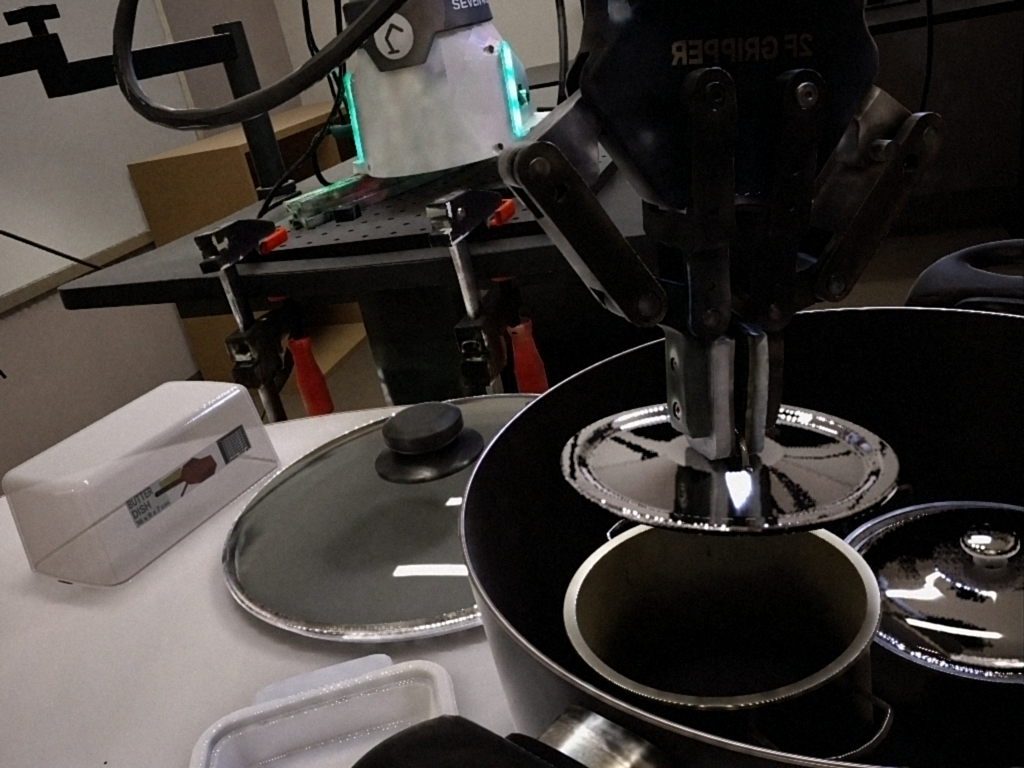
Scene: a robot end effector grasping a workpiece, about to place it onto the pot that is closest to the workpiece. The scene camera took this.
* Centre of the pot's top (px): [714, 592]
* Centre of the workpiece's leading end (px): [723, 461]
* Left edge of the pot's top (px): [561, 602]
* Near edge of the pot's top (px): [726, 707]
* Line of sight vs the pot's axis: 52.4°
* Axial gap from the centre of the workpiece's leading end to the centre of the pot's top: 41.3 mm
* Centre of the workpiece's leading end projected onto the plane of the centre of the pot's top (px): [735, 572]
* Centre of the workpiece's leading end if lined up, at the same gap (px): [700, 480]
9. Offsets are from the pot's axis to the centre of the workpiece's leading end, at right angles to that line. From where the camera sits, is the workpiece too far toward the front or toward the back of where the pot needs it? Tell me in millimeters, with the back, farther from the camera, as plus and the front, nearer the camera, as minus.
+9.6 mm
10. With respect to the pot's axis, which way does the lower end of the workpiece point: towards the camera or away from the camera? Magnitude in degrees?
6.5° towards
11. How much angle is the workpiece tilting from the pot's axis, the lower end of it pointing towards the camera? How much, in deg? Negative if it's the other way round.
+6.5
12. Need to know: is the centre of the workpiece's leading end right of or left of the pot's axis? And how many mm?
7.4 mm right
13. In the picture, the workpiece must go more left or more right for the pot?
More left
